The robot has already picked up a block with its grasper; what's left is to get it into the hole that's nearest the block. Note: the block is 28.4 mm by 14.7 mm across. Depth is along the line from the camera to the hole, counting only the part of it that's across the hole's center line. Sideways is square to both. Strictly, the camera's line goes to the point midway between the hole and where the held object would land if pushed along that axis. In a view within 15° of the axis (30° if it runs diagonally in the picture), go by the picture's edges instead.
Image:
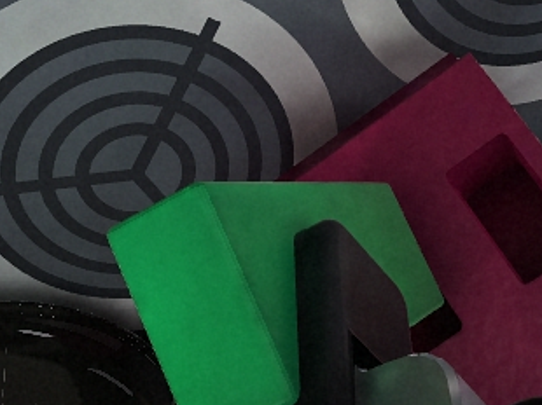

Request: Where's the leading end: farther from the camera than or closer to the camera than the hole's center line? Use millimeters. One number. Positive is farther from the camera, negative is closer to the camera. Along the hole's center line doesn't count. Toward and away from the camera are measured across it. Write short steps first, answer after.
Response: Leading end at (387, 255), hole at (395, 289)
Gap along the axis ≈ 3.7 mm
Pushed straight in, it lands at (391, 258)
Its miss has a component of 17.7 px farther from the camera
Scale that way ≈ 4.49 px/mm
Offset = 17.7 / 4.49 = 3.9 mm
Answer: 3.9
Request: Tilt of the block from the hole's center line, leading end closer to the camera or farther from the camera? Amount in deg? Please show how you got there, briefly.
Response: Leading end at (387, 255)
50 mm back along its center line: (308, 279)
If it were straight, that would be at (304, 206)
The difference has a component of 35.0 px closer to the camera
At about 5.77 px/mm, that's 35.0 / 5.77 = 6.1 mm
Its rear end leans asin(6.1 / 50) = 7° that way, so its leading end points farther from the camera
Answer: 7° farther
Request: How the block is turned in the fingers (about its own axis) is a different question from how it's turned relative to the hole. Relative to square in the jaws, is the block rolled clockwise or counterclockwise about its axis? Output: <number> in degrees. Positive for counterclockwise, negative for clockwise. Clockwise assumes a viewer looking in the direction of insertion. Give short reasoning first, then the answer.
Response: Across its leading end, its midline runs from (358, 195) to (416, 317)
Square in the fingers, that would run from (357, 195) to (417, 316)
So it's rolled about 1° clockwise
Answer: -1
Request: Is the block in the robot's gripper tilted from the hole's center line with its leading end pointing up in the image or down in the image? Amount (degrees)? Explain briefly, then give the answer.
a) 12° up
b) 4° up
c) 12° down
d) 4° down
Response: Leading end at (387, 255)
50 mm back along its center line: (308, 279)
If it were straight, that would be at (304, 206)
The difference has a component of 62.7 px down in the image
At about 6.28 px/mm, that's 62.7 / 6.28 = 10.0 mm
Its rear end leans asin(10.0 / 50) = 12° that way, so its leading end points up in the image
Answer: a
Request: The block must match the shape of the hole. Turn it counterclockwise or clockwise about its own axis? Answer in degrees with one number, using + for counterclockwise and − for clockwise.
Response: 11
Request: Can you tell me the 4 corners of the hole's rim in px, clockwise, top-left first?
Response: (329, 254), (388, 212), (465, 327), (402, 370)
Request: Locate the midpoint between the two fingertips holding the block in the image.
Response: (291, 293)
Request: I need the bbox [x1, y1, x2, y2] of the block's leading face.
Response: [329, 180, 447, 331]
